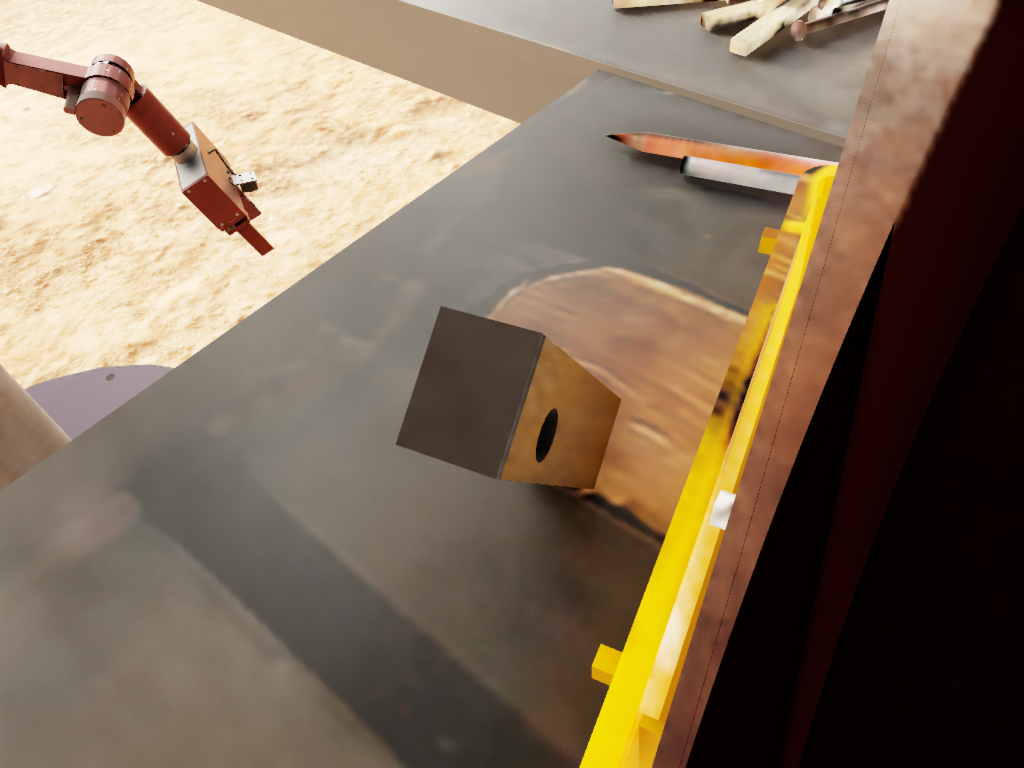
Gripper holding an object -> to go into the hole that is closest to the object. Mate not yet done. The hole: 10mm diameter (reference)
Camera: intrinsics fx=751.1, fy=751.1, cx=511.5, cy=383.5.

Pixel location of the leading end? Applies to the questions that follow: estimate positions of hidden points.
(713,506)
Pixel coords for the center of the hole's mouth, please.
(547,435)
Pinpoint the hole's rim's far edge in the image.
(554,438)
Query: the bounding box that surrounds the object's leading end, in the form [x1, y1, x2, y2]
[707, 488, 719, 523]
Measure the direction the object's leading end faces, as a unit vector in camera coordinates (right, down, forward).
[-0.91, -0.31, 0.28]
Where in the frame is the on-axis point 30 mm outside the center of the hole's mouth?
(715,488)
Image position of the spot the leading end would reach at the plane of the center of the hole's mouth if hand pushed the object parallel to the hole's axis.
(547,452)
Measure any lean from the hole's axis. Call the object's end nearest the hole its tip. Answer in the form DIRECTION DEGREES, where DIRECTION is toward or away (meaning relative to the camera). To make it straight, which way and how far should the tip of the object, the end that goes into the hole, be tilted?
away 3
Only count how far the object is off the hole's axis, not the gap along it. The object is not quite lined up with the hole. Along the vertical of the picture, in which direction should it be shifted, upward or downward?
Upward
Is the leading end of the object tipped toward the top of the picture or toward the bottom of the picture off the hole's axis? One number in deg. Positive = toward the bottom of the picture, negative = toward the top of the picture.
-2
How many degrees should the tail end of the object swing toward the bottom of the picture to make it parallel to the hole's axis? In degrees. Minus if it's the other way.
-2
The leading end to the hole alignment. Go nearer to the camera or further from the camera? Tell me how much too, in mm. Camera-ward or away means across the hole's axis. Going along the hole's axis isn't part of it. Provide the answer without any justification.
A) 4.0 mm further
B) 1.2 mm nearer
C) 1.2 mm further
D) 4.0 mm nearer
D
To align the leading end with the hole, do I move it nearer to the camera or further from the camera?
Nearer
